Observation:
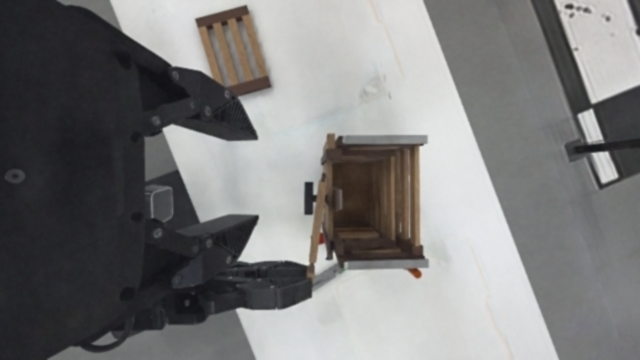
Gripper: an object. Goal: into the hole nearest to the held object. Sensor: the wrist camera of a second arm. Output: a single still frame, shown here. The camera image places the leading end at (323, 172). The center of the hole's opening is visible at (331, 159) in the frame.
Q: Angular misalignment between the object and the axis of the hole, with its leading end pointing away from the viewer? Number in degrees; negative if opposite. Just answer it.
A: -7

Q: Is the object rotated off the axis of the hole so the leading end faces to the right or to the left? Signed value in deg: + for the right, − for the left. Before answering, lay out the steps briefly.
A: Leading end at (323, 172)
50 mm back along its center line: (318, 212)
If it were straight, that would be at (324, 214)
The difference has a component of 5.9 px to the left
At about 0.81 px/mm, that's 5.9 / 0.81 = 7.3 mm
Its tail end leans asin(7.3 / 50) = 8° that way, so its leading end points to the right
Answer: +8
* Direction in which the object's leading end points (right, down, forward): [0.13, -0.98, -0.13]
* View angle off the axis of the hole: 86°
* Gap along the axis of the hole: 17.5 mm
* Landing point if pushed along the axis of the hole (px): (323, 158)
